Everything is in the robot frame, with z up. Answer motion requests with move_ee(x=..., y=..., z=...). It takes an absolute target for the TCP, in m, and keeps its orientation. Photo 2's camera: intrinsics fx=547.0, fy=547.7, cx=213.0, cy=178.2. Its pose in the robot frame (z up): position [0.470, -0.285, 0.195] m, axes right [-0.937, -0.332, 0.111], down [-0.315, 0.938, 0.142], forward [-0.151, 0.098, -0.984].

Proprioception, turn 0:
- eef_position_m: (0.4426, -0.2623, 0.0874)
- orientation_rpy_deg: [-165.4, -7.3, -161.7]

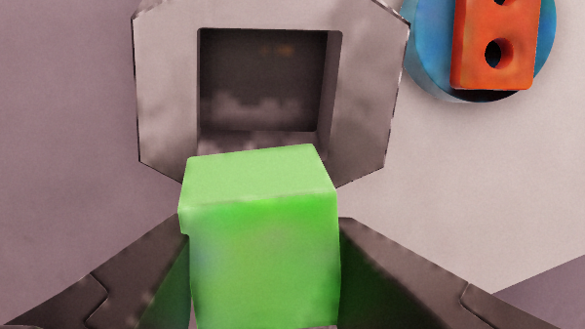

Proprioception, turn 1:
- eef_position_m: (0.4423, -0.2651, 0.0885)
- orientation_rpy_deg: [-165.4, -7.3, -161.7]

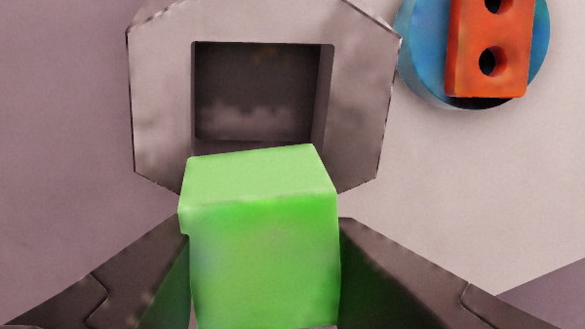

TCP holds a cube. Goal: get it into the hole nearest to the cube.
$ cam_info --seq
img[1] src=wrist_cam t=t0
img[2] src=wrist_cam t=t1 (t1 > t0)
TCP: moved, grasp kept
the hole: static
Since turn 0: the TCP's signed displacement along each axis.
(-0.0003, -0.0028, 0.0011)
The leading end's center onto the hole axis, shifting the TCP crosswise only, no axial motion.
move_ee(x=0.4489, y=-0.2822, z=0.0955)
